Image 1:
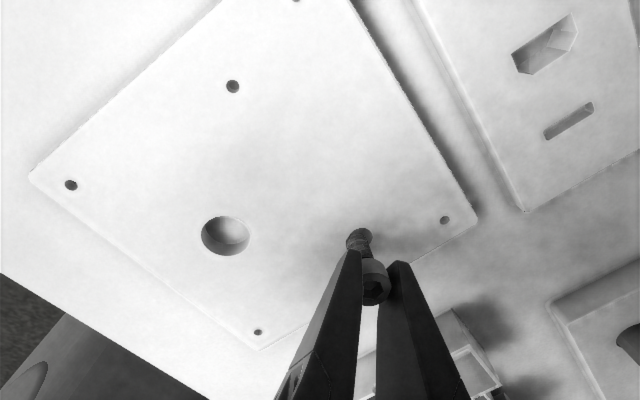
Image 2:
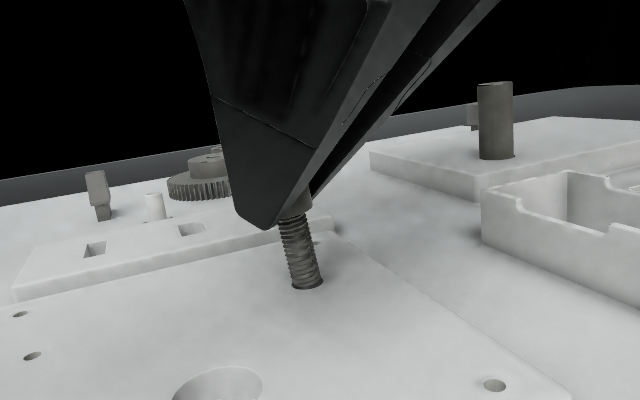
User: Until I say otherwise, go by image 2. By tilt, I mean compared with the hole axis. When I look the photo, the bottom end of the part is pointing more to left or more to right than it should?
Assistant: right

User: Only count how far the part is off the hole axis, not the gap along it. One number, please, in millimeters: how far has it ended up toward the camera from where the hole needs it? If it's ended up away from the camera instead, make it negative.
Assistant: +2.0 mm

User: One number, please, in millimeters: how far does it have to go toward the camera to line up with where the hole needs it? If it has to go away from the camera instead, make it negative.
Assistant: -2.0 mm

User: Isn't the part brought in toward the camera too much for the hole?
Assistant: Yes
